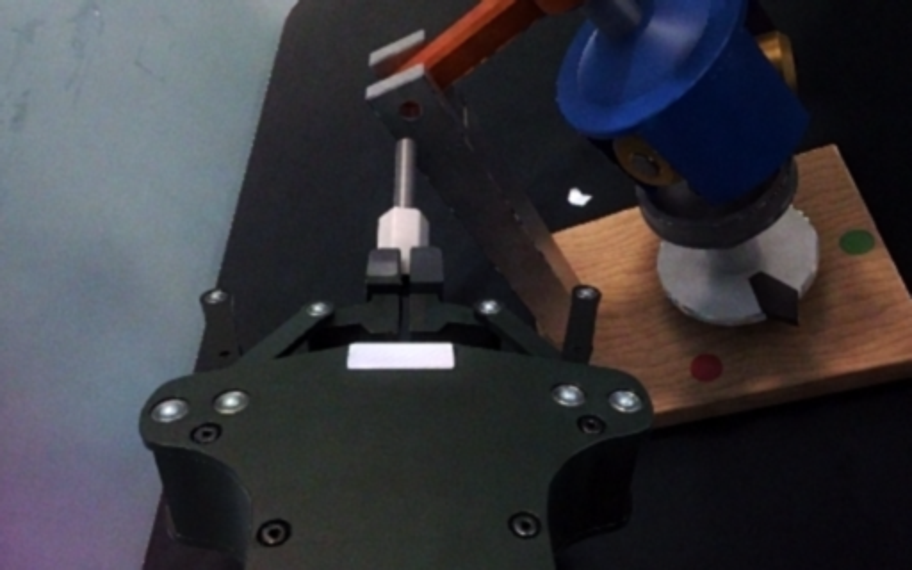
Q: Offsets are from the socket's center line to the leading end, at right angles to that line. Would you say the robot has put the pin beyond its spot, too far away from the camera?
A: Yes

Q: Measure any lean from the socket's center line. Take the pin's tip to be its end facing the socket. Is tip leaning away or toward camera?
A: toward
